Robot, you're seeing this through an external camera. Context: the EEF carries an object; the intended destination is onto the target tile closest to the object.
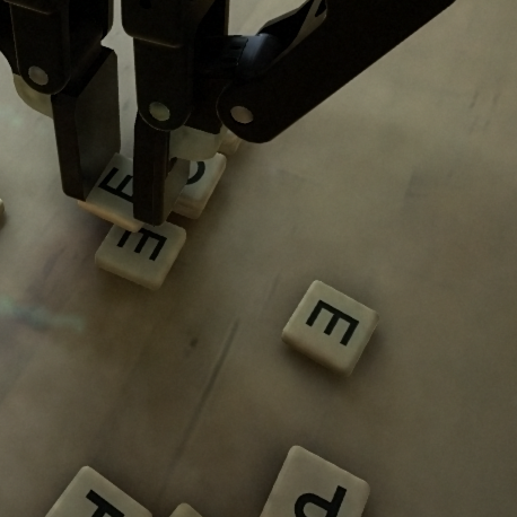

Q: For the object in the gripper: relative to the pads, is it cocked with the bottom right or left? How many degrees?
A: Left, 0.3°
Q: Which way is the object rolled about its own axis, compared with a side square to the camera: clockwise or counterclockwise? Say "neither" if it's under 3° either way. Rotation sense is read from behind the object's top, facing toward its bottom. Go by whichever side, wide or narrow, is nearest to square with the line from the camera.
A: Clockwise
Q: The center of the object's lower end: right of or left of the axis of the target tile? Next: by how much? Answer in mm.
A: Left, 4.1 mm
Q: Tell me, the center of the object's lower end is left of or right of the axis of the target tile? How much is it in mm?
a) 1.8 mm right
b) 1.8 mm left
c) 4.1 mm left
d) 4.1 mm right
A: c
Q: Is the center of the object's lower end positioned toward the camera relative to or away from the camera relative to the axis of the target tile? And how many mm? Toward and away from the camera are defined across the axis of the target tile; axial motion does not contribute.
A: Away, 11.9 mm
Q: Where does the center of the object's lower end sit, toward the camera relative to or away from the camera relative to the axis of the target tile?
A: Away
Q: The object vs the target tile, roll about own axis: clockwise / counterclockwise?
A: Clockwise
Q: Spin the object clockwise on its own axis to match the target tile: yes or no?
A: No
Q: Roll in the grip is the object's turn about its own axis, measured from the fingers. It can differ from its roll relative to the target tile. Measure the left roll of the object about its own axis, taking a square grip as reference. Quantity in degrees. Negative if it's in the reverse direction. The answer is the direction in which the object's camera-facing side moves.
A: 6.4
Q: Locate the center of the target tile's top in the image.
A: (141, 242)
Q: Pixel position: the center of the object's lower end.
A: (124, 195)
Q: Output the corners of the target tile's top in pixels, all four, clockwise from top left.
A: (125, 202), (188, 228), (157, 284), (91, 256)
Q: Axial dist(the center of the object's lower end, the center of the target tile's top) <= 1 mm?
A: No
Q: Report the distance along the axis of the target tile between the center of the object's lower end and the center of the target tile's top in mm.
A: 4.7 mm
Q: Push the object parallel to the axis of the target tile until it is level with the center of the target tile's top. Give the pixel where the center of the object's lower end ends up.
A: (125, 205)
